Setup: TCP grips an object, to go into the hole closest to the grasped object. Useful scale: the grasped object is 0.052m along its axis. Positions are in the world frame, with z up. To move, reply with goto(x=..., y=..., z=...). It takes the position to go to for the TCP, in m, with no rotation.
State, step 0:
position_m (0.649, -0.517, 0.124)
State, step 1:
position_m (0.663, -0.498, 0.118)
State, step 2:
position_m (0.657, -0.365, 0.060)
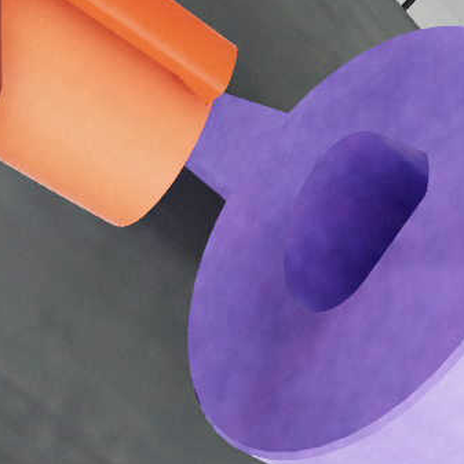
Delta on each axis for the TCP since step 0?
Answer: (0.008, 0.152, -0.064)
